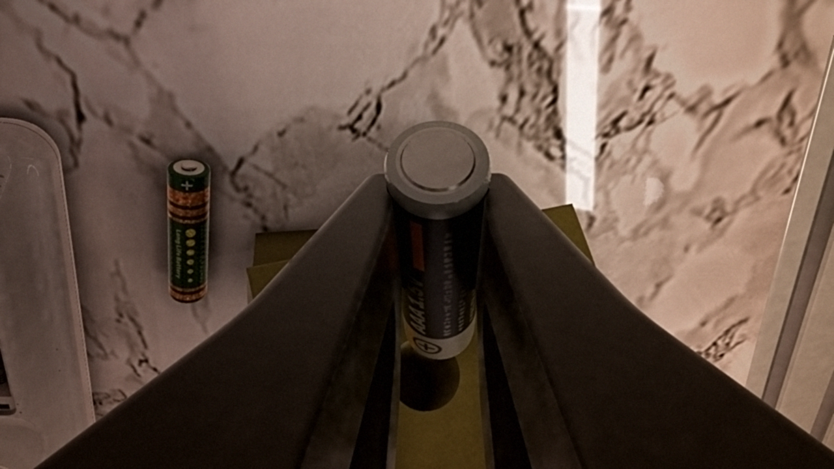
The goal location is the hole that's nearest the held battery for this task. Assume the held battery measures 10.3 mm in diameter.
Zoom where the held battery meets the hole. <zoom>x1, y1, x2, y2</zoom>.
<zoom>260, 139, 590, 469</zoom>
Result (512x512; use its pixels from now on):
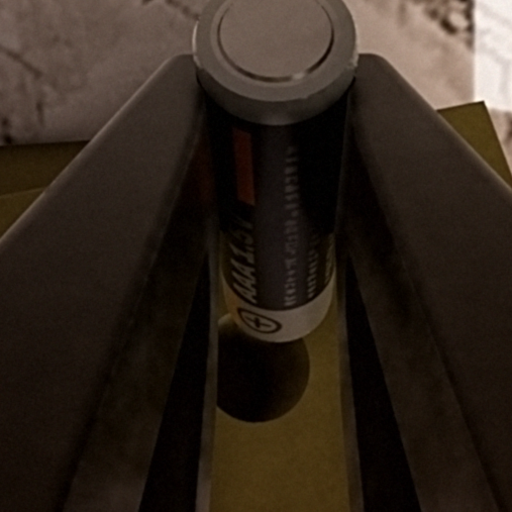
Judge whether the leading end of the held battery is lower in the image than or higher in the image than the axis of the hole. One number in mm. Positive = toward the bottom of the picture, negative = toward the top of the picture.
-3
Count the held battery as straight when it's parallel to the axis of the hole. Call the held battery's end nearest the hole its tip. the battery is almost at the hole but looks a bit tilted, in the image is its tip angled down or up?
its tip is angled down.
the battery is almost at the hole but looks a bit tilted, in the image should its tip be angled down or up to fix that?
its tip should be angled up.
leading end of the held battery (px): (278,295)
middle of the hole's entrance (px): (255,364)
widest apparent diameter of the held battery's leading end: 106 px
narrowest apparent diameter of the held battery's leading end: 98 px
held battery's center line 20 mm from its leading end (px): (277,200)
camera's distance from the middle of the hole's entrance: 12.2 cm
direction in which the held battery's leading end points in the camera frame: [0.03, 0.51, 0.86]
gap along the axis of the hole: 23 mm
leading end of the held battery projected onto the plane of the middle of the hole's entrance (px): (228,337)
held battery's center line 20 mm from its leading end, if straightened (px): (342,241)
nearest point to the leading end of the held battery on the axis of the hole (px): (310,328)
